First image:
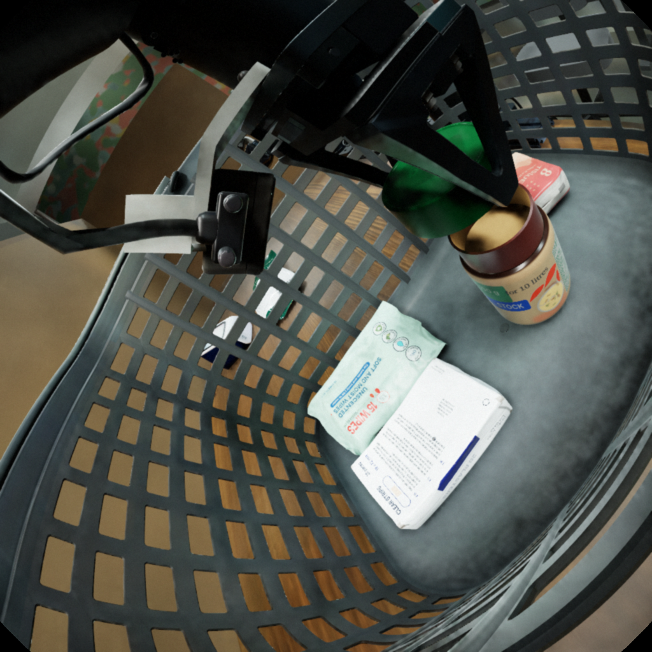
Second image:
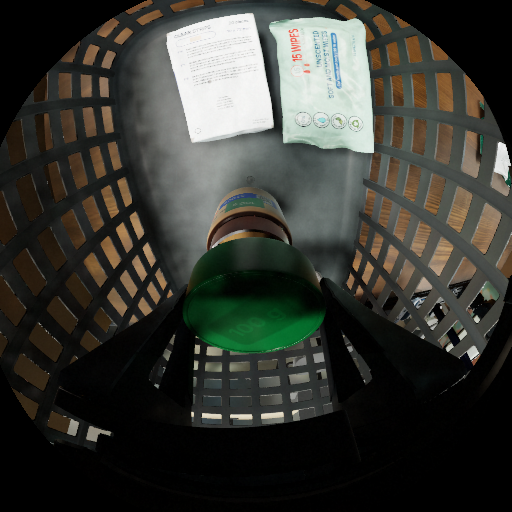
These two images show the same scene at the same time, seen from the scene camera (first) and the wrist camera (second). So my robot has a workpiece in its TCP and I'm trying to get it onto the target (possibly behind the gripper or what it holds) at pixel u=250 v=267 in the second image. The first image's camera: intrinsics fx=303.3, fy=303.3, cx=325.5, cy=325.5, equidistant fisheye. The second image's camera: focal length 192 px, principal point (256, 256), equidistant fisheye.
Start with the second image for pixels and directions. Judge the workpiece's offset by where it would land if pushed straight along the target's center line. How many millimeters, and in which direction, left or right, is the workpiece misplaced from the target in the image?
1.3 mm, right
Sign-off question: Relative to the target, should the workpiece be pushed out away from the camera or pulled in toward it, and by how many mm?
Out away from the camera, 8.5 mm
